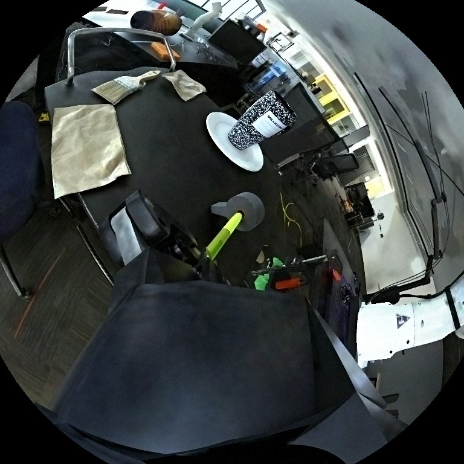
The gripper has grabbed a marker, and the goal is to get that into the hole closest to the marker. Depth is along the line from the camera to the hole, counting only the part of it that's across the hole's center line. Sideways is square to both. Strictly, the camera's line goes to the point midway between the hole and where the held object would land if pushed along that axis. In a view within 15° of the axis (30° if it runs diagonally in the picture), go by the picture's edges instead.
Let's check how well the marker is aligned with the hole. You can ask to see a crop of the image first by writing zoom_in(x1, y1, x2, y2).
zoom_in(190, 170, 290, 270)
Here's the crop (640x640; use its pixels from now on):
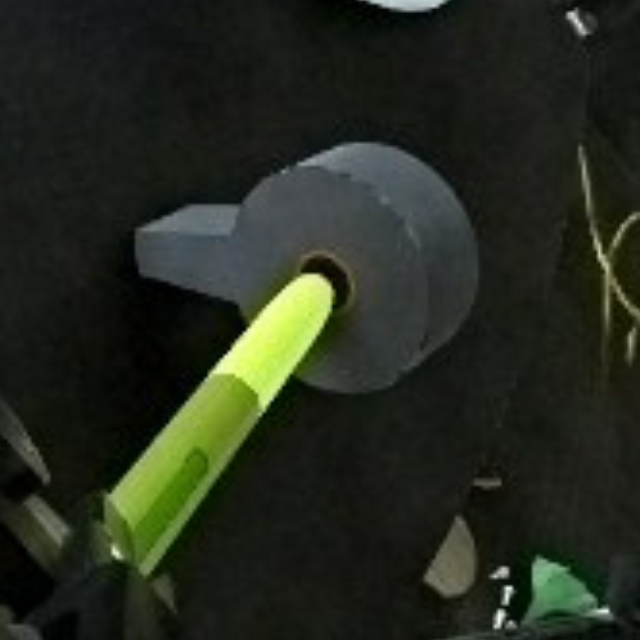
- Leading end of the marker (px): (315, 291)
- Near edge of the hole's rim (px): (344, 271)
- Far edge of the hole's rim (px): (304, 295)
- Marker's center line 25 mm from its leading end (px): (276, 340)
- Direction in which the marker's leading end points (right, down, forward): [0.35, -0.48, 0.81]
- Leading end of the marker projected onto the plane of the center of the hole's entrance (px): (323, 286)
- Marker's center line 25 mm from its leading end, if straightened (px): (250, 330)

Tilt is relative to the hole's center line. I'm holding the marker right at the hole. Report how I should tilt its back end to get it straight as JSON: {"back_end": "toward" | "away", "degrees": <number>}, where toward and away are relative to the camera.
{"back_end": "away", "degrees": 10}

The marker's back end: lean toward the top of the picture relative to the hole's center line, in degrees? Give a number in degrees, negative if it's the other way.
-10

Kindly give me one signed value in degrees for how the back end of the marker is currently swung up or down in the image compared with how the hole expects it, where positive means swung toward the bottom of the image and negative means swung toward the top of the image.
+10°
